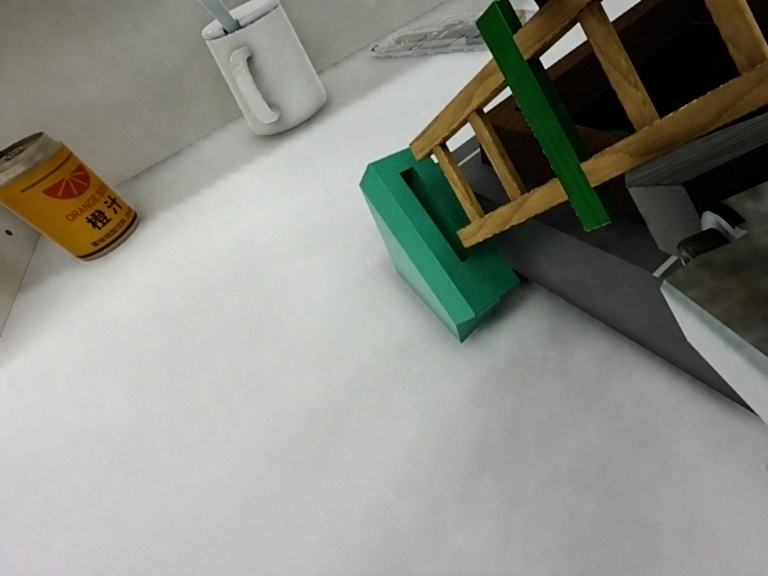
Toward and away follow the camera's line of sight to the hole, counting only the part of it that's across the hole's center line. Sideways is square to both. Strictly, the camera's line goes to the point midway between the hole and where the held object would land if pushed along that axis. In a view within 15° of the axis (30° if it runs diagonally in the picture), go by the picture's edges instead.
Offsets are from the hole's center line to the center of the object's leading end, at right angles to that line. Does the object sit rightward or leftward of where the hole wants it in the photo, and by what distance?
Leftward, 3.2 mm
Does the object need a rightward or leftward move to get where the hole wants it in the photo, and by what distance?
Rightward, 3.2 mm
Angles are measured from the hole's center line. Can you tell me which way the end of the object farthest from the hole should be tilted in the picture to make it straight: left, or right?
Left
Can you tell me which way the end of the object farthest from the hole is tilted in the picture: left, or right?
Right
